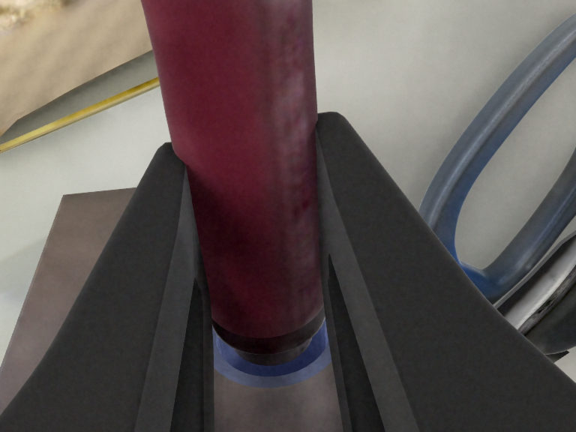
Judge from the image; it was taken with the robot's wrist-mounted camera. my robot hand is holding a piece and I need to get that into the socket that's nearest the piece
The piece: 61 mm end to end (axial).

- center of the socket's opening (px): [273, 331]
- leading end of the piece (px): [271, 333]
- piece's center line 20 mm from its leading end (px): [257, 226]
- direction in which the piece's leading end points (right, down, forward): [0.07, 0.77, 0.63]
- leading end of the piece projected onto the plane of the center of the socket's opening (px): [274, 358]
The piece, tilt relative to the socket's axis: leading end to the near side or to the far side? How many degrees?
far side, 3.3°
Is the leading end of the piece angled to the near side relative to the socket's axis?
no
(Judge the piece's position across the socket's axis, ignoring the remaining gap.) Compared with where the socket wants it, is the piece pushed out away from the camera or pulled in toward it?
Pulled in
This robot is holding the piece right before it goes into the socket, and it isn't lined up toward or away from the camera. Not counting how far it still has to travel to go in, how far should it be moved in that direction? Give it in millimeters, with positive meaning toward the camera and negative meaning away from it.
-5 mm
